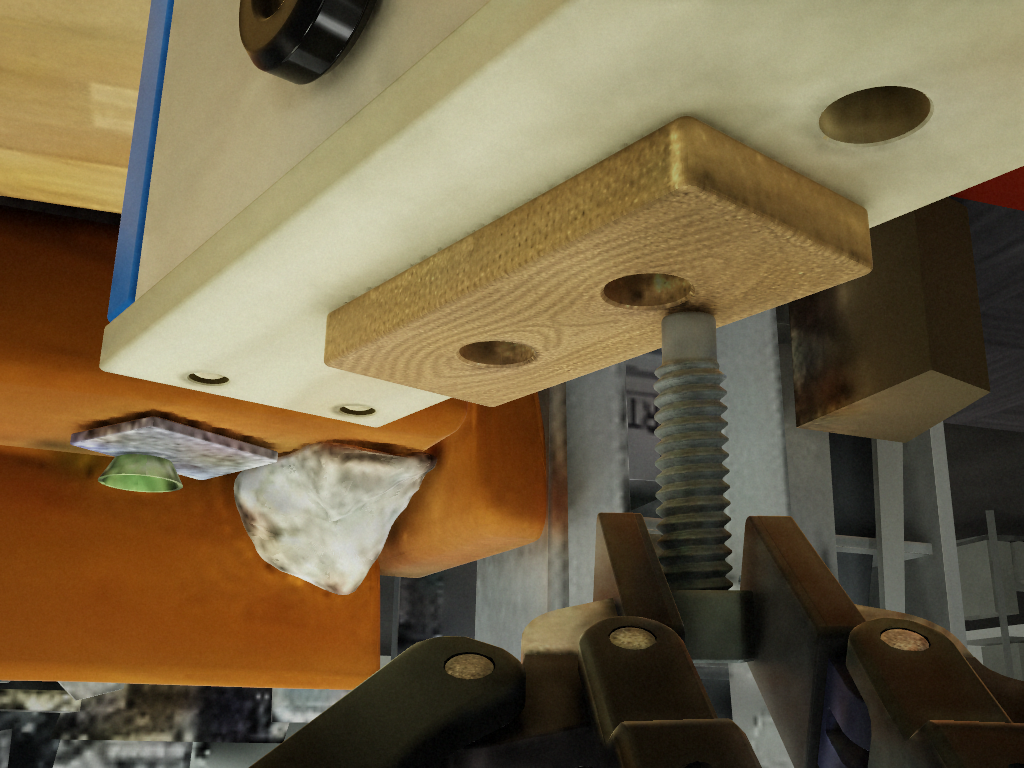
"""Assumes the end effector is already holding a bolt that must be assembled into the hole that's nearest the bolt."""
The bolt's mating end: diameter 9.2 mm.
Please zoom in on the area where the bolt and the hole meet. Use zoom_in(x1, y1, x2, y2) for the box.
zoom_in(560, 260, 870, 570)
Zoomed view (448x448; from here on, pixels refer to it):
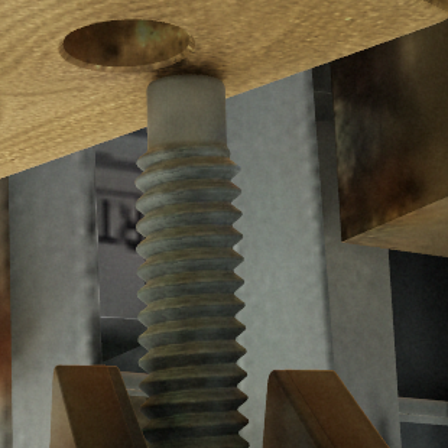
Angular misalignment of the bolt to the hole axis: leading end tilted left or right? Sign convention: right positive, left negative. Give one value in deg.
1
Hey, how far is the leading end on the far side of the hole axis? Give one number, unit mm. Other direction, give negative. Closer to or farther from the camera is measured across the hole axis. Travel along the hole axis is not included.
8.9
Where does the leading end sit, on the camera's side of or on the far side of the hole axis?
far side
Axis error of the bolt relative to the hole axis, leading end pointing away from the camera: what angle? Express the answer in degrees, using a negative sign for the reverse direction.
-7
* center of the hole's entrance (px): (126, 47)
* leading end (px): (185, 82)
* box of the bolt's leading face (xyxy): [146, 72, 225, 92]
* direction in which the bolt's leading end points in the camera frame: [0.01, -0.98, 0.19]
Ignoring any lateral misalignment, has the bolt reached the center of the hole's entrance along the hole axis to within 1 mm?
yes
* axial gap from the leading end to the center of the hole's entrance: 0.7 mm
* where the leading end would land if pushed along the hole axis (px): (185, 76)
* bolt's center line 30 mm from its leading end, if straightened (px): (196, 354)
